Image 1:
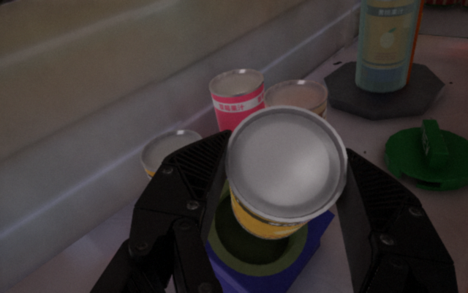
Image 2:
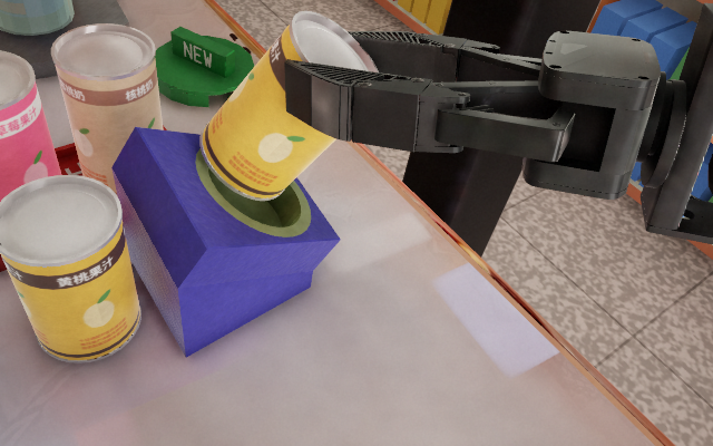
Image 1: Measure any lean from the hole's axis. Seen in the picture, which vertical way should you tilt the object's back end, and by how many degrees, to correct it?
Up, 6°
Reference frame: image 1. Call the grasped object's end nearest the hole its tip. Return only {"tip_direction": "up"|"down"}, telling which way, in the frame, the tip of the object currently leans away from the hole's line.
{"tip_direction": "up"}
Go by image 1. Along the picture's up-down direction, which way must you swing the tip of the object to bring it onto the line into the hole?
Downward
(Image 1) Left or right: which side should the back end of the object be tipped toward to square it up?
Right
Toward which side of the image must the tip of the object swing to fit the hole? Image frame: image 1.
Left
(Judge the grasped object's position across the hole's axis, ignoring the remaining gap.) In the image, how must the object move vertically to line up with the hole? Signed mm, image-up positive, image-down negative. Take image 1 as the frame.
-15.3 mm
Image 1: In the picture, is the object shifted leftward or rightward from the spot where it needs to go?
It's shifted rightward.
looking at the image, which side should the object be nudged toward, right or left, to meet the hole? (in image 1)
left
